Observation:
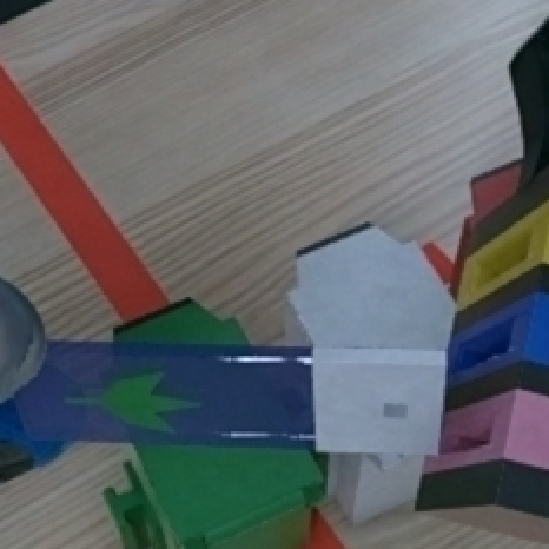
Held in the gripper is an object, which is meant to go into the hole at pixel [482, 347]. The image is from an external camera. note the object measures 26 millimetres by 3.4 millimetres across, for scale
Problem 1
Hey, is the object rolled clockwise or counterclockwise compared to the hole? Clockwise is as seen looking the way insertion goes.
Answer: Counterclockwise
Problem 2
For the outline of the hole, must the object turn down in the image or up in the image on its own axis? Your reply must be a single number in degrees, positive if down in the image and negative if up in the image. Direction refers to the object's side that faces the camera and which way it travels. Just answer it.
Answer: 29
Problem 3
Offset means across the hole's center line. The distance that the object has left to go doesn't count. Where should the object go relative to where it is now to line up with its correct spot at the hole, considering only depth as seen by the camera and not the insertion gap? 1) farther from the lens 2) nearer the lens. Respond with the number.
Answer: 1
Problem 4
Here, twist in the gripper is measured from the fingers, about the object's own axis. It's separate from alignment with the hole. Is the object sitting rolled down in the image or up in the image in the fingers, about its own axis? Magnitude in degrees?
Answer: Up, 14°
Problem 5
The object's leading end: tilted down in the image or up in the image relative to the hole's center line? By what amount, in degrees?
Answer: Up, 13°
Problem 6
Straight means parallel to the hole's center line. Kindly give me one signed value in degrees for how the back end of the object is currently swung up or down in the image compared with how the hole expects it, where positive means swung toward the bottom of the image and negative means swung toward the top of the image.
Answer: +13°
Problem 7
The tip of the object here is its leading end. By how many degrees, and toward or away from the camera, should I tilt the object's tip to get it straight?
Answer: 13 degrees, away from the camera.
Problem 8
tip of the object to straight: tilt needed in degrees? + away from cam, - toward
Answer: +13°
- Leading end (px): [444, 404]
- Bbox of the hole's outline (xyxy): [454, 321, 513, 370]
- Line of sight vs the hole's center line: 73°
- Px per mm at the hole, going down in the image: 5.7
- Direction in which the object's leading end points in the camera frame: [0.99, 0.03, -0.12]
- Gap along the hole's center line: 0.005 m
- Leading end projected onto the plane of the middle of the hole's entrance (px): [474, 412]
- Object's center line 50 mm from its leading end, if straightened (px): [159, 332]
